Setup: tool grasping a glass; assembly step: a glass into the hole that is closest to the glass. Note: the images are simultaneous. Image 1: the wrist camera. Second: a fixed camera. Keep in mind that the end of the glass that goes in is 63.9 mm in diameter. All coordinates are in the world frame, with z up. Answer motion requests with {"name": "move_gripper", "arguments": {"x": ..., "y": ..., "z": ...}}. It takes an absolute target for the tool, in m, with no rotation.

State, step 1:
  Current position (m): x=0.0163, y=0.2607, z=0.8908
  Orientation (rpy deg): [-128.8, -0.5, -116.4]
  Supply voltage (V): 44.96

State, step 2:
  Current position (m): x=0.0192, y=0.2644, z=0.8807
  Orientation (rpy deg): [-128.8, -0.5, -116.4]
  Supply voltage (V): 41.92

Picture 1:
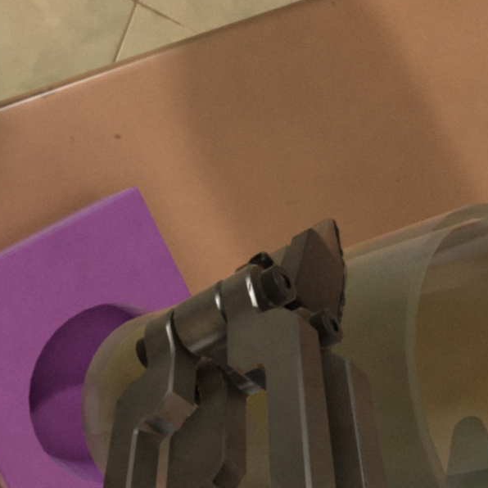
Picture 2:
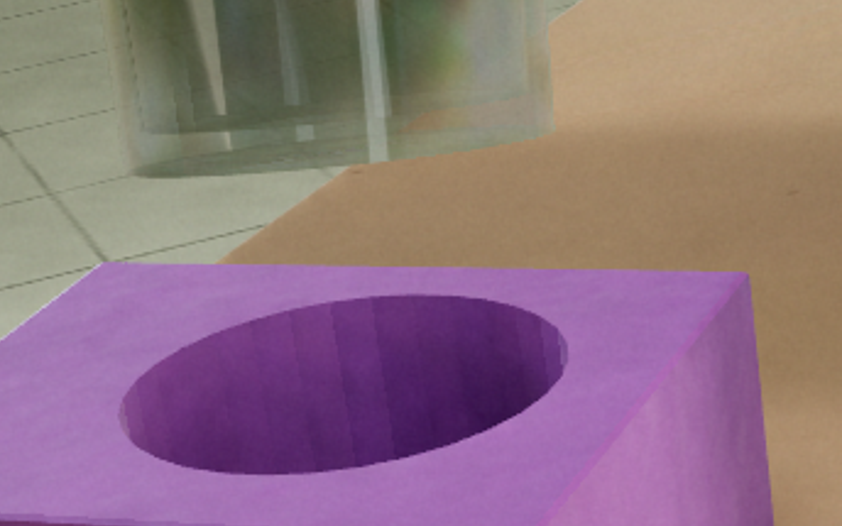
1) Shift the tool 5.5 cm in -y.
{"name": "move_gripper", "arguments": {"x": 0.0192, "y": 0.2094, "z": 0.8807}}
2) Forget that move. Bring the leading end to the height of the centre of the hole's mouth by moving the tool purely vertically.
{"name": "move_gripper", "arguments": {"x": 0.0192, "y": 0.2644, "z": 0.8468}}
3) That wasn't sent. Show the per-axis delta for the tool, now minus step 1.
x=0.0029, y=0.0037, z=-0.0101
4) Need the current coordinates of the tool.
x=0.0192, y=0.2644, z=0.8807
